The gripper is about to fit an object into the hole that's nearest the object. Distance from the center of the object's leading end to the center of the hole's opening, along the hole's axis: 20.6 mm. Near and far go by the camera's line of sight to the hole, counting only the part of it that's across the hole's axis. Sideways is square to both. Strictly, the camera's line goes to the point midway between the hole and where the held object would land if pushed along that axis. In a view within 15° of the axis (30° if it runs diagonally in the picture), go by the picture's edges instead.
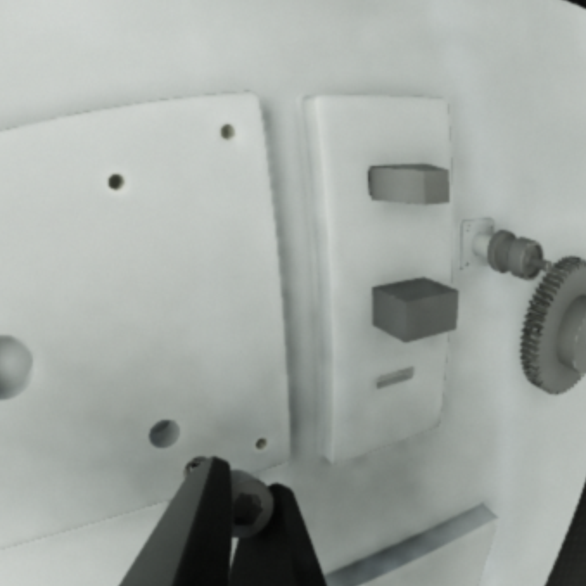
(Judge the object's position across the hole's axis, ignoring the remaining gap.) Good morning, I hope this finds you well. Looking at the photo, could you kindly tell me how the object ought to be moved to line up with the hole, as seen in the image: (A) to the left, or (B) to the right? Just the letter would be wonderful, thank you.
A
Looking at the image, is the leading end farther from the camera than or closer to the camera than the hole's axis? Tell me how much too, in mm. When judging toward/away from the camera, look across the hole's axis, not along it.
farther, 1.3 mm
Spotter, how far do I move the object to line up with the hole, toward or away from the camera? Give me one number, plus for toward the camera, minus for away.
+1.3 mm
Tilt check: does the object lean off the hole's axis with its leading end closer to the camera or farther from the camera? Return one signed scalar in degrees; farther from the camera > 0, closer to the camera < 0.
13
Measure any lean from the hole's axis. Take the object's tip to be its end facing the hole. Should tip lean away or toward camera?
toward
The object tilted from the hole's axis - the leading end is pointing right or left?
left
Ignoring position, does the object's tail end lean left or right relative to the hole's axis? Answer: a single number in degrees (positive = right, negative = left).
8
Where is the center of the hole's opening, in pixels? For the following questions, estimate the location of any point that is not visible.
(165,434)
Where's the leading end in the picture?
(198,471)
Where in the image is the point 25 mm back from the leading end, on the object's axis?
(240,505)
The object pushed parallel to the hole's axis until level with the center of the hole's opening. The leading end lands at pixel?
(174,433)
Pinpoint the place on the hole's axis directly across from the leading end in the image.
(188,473)
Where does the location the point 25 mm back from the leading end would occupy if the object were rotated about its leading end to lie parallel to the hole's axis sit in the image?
(237,532)
